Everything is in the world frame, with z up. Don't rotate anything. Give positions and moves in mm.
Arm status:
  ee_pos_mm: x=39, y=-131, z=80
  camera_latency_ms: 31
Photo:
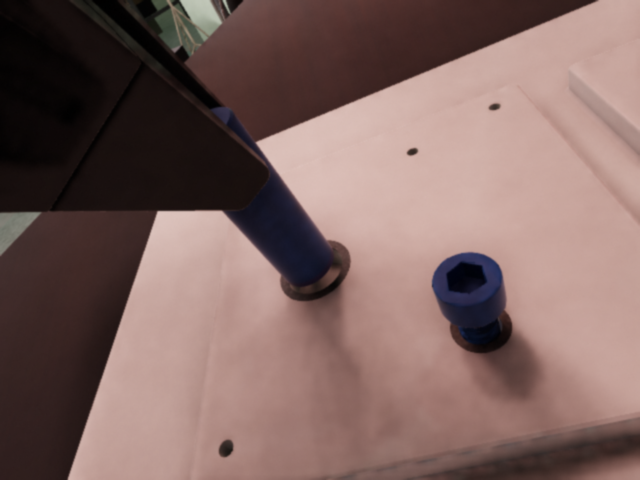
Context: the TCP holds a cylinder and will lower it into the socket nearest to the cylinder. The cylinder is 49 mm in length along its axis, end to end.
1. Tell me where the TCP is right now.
x=39, y=-131, z=80
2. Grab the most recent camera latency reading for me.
31 ms
